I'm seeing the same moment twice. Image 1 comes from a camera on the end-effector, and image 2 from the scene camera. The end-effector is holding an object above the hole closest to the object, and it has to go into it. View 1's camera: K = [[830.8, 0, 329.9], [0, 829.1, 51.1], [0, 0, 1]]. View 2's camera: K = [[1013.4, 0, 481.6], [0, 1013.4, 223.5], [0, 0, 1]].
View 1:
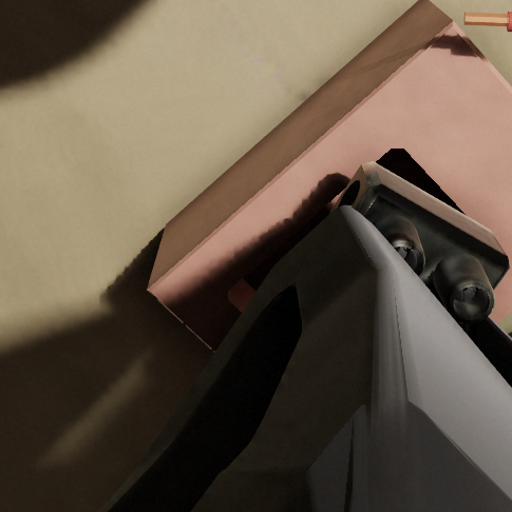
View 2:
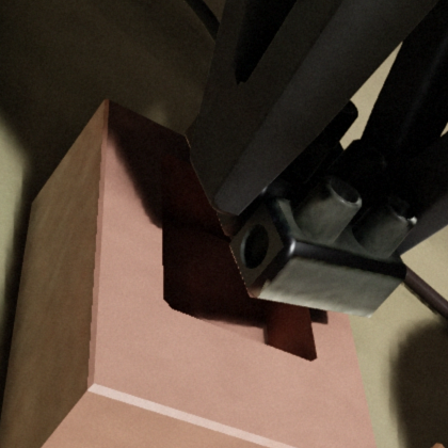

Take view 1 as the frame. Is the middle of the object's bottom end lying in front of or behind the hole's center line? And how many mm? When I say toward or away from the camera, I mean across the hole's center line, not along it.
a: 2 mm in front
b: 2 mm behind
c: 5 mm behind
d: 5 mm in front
a
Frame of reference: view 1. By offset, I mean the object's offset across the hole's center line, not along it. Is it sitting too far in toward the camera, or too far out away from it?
Too far in toward the camera
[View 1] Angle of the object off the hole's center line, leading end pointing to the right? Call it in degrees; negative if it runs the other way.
-1
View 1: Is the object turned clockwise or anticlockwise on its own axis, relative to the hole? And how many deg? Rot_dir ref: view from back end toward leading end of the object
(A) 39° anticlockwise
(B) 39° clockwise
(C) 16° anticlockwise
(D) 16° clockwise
C
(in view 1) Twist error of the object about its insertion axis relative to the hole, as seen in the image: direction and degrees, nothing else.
counterclockwise 16°
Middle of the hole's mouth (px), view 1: (363, 273)
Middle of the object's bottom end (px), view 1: (367, 286)
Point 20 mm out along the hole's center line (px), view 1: (381, 353)
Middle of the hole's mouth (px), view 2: (236, 253)
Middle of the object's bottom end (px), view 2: (273, 228)
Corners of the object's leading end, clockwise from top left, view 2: (178, 133), (296, 169), (370, 323), (245, 302)
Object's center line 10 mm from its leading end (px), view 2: (315, 177)
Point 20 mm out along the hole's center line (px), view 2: (319, 152)
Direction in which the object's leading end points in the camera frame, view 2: [-0.63, 0.68, 0.37]
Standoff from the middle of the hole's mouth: 7 mm
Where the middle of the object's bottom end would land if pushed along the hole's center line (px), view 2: (245, 261)
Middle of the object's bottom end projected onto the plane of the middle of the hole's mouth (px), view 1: (361, 262)
